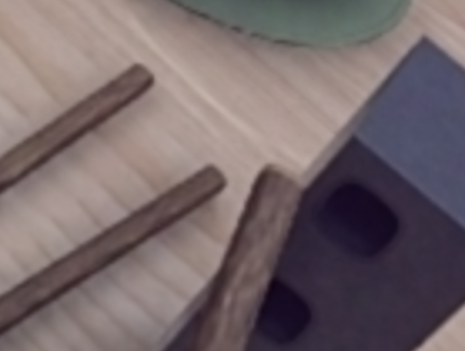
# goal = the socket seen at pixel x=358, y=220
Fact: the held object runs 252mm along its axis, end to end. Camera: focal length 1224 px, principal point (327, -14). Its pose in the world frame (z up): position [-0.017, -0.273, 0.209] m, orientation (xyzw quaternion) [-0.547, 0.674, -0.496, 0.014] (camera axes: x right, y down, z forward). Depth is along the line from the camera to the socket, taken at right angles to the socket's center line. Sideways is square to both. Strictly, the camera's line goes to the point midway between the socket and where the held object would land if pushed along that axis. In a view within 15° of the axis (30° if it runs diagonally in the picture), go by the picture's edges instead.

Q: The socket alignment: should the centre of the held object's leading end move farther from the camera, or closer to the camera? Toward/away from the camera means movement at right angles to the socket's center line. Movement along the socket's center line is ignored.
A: farther

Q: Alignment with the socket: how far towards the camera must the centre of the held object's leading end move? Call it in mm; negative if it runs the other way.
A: -2

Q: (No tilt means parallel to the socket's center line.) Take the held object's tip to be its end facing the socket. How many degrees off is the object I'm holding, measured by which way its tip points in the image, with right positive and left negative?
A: -11°

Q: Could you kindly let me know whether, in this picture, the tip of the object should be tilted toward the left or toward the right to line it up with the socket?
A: The tip should be tilted toward the right.

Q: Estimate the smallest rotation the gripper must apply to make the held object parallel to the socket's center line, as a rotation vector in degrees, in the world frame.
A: [5, 4, -12]

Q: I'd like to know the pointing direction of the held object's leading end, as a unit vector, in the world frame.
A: [0.76, -0.64, 0.12]

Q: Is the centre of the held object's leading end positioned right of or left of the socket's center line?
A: left

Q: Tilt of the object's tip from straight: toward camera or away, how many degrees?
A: Toward, 8°

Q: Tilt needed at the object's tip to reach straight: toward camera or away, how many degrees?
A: Away, 8°

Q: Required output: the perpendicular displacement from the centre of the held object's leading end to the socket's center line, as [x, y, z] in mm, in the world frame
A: [-11.1, -8.5, -0.9]
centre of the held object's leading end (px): (280, 180)
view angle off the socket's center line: 38°
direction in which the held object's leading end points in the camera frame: [0.24, -0.57, 0.79]
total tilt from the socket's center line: 14°
